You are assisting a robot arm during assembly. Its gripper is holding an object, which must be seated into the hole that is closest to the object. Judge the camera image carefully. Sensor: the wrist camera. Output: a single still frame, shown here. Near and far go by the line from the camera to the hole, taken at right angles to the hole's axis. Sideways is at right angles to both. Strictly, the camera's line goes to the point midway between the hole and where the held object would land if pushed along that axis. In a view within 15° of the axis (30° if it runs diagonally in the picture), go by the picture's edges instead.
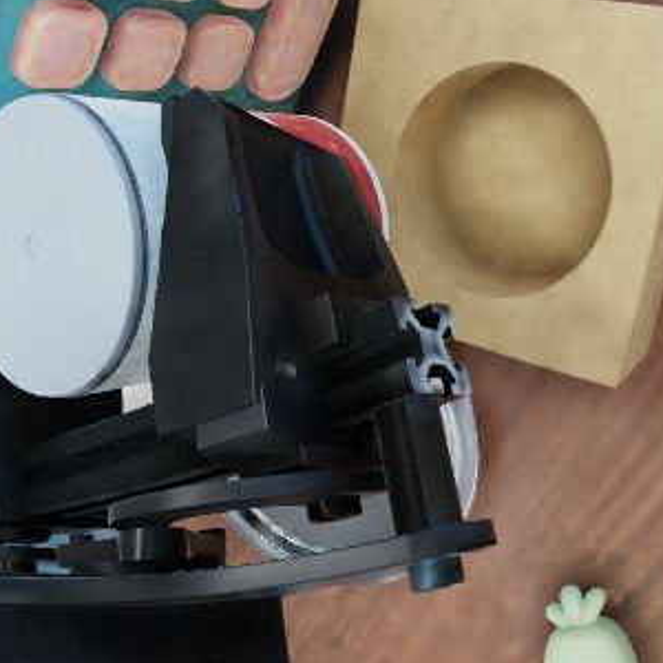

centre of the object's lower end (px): x=293, y=229
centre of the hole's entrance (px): x=497, y=181
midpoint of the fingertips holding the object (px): x=125, y=195
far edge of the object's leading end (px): x=210, y=247
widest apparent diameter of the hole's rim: 236 px
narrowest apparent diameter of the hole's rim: 217 px
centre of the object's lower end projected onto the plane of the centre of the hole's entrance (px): x=388, y=207
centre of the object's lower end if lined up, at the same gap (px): x=416, y=204
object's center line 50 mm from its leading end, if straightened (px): x=91, y=267
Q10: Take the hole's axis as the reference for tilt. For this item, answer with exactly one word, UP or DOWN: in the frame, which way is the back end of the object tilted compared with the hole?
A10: UP
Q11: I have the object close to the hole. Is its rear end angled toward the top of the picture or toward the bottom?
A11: Top
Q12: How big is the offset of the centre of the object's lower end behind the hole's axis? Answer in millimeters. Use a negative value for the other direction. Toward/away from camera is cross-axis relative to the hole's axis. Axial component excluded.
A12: 27.0
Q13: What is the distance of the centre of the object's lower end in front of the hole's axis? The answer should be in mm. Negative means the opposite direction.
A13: -27.0
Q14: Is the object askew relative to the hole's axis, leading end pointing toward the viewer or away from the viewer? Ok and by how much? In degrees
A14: toward, 1°
